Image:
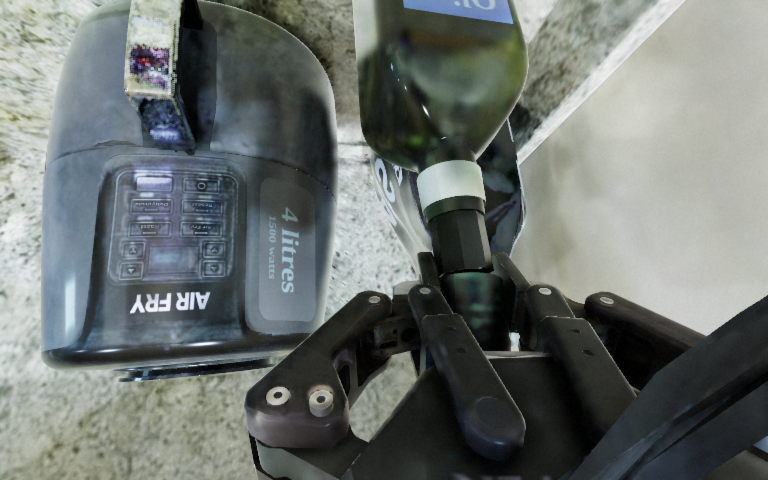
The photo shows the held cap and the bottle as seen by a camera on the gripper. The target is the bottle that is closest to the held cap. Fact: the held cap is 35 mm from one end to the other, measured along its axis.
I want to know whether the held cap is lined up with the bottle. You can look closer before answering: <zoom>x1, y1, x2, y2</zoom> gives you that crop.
<zoom>410, 260, 520, 370</zoom>
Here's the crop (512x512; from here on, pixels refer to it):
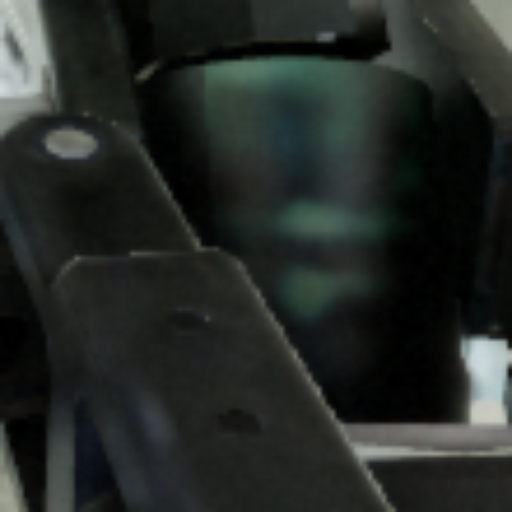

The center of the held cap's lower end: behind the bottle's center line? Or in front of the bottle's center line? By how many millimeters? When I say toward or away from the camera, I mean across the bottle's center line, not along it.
Unclear from this view: somewhere between 5 mm in front and 5 mm behind. A closer look or another angle would help.

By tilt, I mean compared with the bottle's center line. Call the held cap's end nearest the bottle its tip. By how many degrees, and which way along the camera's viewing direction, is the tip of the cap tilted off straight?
6° away from the camera

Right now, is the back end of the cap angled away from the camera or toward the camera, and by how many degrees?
Toward the camera, 6 degrees

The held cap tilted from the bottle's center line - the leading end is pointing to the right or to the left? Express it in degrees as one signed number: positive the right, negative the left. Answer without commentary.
4

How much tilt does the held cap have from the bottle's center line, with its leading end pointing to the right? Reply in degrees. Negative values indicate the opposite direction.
4

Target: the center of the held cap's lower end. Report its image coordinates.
[264, 106]

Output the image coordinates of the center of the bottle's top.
[254, 67]

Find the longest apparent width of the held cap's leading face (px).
329 px

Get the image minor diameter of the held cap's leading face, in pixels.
89 px

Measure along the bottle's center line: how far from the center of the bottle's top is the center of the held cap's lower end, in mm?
4 mm

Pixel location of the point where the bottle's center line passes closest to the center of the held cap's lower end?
[261, 107]

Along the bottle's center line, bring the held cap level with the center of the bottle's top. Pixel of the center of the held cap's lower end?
[258, 65]
